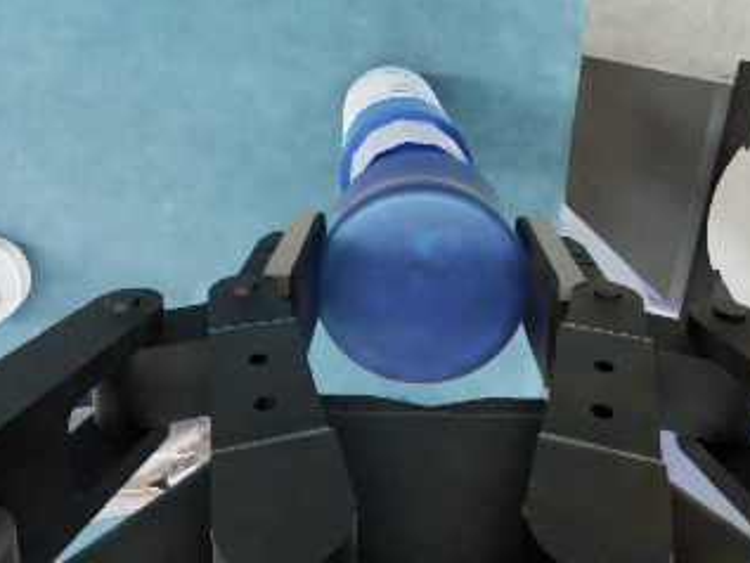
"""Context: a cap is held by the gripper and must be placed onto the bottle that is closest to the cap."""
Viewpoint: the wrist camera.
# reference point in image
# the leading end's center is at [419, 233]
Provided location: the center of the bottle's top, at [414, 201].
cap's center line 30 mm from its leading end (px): [420, 287]
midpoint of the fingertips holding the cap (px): [420, 259]
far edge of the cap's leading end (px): [439, 309]
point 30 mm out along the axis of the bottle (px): [423, 238]
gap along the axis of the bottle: 17.3 mm
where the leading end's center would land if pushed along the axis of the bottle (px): [414, 212]
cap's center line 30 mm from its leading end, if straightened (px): [431, 280]
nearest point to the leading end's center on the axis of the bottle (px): [419, 221]

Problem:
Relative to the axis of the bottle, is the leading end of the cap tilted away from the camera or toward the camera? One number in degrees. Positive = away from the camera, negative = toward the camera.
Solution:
-2

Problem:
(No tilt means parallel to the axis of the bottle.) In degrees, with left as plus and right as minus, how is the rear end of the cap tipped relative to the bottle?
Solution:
+5°

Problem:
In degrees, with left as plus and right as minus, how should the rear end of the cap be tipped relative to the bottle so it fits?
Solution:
-5°

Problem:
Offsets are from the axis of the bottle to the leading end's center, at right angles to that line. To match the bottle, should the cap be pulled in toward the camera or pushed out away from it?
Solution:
Pulled in

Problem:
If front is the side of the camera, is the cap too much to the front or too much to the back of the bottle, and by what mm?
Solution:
Too much to the back, 3.3 mm.
